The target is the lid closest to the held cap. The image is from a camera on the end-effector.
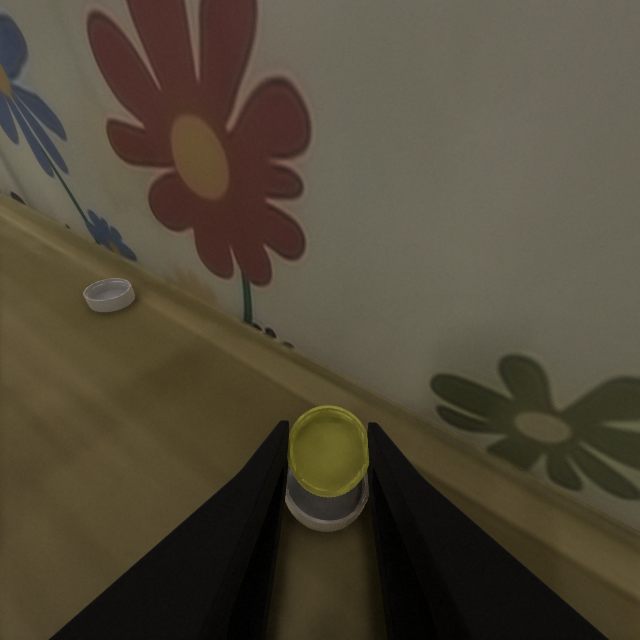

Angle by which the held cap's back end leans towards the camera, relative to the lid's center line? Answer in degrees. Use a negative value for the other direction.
+16
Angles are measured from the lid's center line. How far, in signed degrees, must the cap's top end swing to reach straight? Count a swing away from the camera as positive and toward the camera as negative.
+16°
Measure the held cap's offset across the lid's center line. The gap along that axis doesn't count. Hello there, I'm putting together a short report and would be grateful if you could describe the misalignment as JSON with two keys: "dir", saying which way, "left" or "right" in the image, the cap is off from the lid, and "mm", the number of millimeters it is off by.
{"dir": "left", "mm": 1.1}
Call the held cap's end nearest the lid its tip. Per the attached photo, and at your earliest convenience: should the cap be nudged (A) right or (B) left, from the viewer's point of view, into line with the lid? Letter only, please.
A
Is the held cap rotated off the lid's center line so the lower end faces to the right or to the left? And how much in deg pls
1° right
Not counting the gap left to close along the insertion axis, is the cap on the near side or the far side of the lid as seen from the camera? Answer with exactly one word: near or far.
near
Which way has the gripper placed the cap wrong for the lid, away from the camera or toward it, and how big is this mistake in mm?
Toward the camera, 3.7 mm.
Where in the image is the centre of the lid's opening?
(327, 471)
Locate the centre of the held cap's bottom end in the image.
(328, 452)
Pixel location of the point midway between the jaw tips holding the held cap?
(328, 434)
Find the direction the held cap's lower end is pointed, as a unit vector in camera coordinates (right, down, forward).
[0.00, 0.58, 0.82]
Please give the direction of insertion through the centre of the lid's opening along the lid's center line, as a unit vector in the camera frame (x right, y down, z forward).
[-0.08, 0.77, 0.63]
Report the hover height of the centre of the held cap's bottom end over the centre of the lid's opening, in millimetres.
23.7
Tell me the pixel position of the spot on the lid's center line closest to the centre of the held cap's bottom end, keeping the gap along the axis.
(332, 444)
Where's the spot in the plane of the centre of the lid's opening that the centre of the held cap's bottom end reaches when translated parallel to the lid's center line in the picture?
(322, 479)
